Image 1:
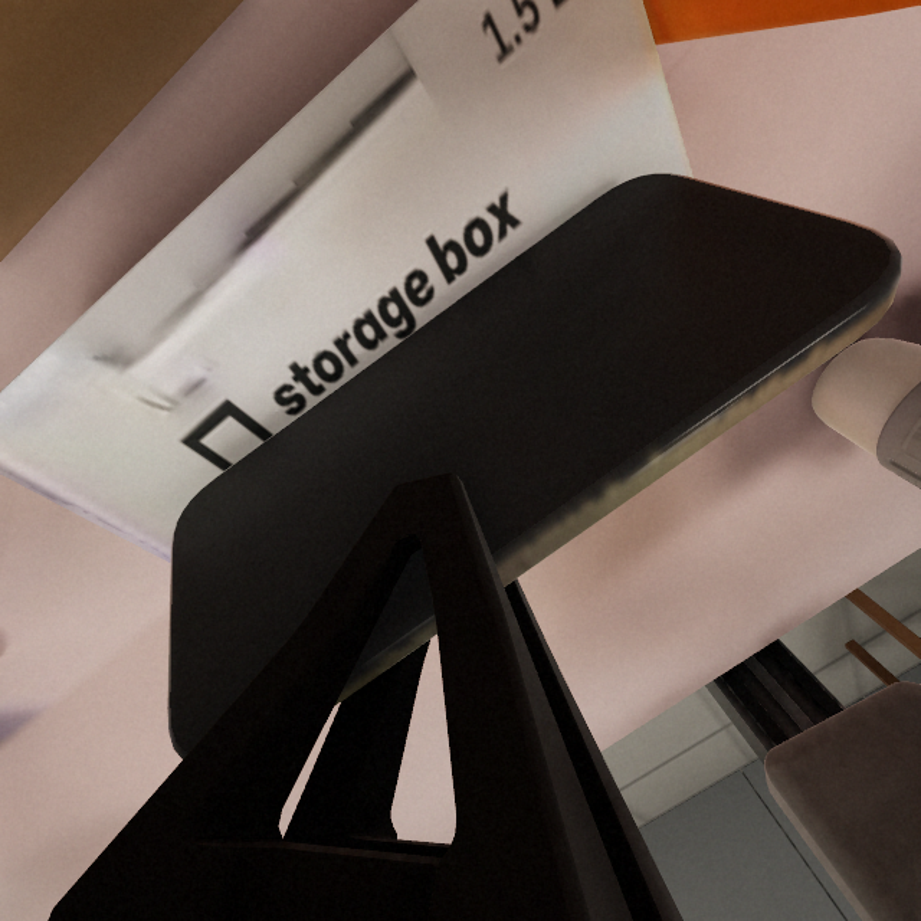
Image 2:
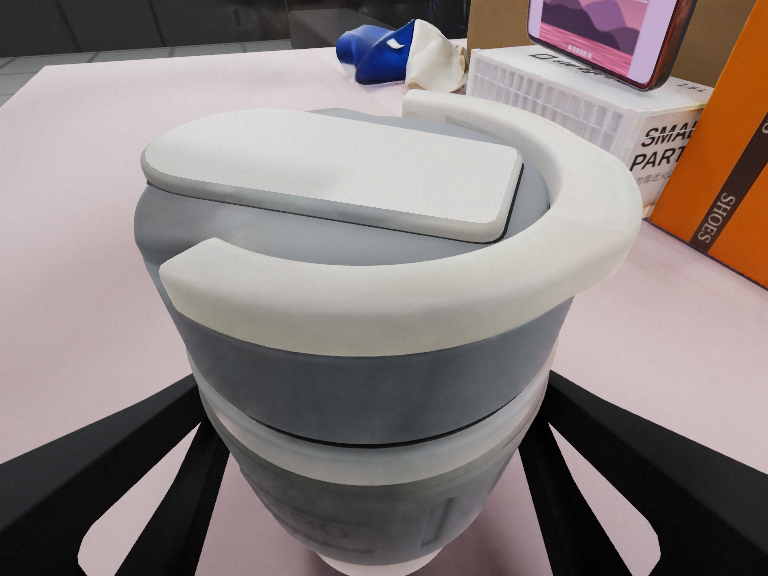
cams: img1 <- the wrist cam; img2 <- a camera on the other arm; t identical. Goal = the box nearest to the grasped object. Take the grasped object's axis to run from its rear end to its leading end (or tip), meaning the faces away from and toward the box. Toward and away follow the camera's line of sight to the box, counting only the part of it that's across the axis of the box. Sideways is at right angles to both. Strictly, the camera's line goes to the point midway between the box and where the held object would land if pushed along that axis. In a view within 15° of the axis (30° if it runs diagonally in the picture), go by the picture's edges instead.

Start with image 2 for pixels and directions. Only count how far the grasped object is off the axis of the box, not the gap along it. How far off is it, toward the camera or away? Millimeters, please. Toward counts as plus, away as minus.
+11.2 mm
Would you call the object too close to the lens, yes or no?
Yes
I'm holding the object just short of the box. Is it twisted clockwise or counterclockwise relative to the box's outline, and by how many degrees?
Clockwise, 5 degrees.
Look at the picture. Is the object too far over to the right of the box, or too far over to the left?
left
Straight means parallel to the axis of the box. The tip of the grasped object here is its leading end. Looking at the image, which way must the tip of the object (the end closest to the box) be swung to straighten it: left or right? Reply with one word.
left
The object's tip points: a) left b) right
b
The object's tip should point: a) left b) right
a
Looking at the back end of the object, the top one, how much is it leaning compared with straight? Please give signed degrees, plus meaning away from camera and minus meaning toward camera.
-9°
